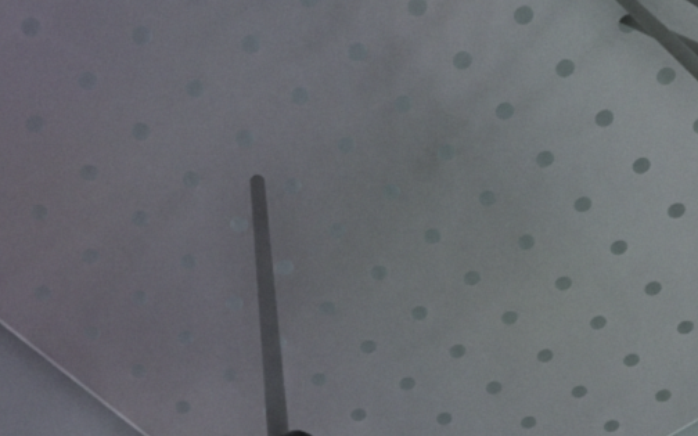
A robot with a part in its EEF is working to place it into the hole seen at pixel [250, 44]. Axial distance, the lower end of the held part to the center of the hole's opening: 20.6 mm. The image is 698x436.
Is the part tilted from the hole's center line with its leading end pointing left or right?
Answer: Left

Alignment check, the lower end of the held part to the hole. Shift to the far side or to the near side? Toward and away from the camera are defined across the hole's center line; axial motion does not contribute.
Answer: Near side

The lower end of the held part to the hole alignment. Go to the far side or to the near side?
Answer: Near side
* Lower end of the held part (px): (257, 178)
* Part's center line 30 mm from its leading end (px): (270, 344)
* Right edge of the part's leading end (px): (264, 178)
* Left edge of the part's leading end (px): (249, 178)
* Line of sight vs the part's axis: 29°
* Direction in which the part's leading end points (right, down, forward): [-0.09, -0.45, 0.89]
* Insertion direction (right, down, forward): [-0.05, -0.45, 0.89]
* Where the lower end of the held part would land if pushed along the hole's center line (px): (256, 104)
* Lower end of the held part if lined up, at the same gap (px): (250, 110)
